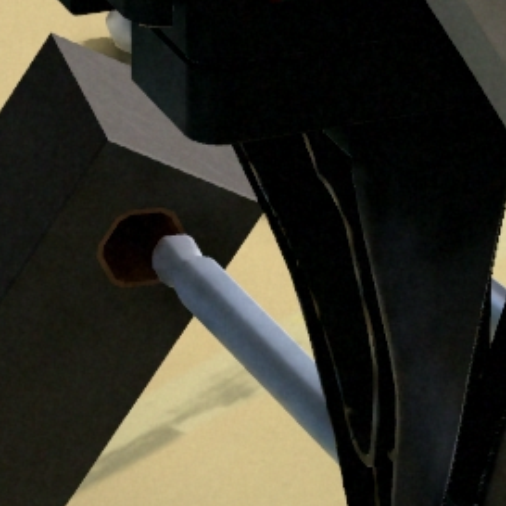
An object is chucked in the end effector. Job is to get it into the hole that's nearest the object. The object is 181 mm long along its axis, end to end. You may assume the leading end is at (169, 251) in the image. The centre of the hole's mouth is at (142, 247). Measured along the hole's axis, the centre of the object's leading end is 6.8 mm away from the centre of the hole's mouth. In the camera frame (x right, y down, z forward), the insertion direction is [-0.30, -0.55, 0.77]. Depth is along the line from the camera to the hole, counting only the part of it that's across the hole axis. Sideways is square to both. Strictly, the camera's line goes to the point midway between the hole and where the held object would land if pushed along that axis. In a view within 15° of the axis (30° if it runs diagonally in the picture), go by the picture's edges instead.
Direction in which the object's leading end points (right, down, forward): [-0.39, -0.40, 0.83]
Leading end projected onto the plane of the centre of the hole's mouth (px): (155, 225)
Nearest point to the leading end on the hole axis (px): (156, 273)
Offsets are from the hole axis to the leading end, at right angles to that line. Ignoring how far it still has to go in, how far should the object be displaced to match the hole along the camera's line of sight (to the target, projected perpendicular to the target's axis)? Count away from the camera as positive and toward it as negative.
+2.4 mm
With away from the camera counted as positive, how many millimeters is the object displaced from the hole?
-2.4 mm
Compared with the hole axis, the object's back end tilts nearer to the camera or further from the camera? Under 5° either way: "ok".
Nearer
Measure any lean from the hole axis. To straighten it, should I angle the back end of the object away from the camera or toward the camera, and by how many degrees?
Away from the camera, 6 degrees
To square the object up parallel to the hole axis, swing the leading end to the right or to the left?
Right
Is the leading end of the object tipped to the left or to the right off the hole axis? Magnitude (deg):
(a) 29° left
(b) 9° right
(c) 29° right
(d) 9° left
d
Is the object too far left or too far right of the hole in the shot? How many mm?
Right, 2.9 mm
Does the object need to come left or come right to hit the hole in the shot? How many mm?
Left, 2.9 mm
